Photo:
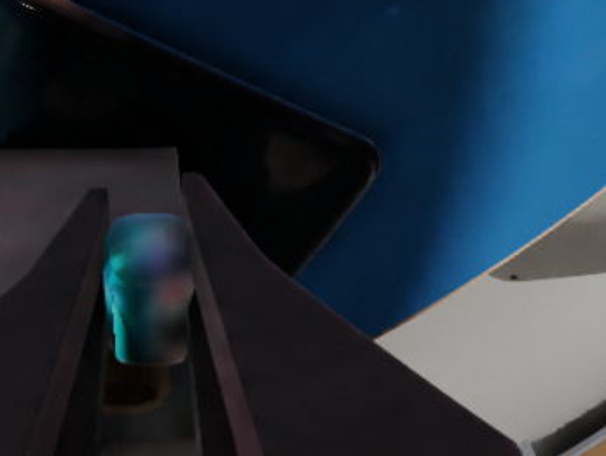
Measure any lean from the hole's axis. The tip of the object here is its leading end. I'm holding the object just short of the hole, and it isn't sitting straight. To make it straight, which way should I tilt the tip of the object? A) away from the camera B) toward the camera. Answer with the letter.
B
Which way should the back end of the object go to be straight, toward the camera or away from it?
Away from the camera, by 4°.
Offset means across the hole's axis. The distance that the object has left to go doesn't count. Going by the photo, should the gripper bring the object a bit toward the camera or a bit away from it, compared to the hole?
A bit toward the camera, 4.8 mm.
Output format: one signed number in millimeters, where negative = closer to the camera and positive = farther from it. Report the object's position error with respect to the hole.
4.8
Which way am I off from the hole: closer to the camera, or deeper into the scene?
Deeper into the scene.
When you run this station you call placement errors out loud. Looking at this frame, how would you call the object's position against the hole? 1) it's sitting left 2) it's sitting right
2
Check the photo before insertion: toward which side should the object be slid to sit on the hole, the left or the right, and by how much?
The left, 6.2 mm
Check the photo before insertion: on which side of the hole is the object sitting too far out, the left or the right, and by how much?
The right, 6.2 mm
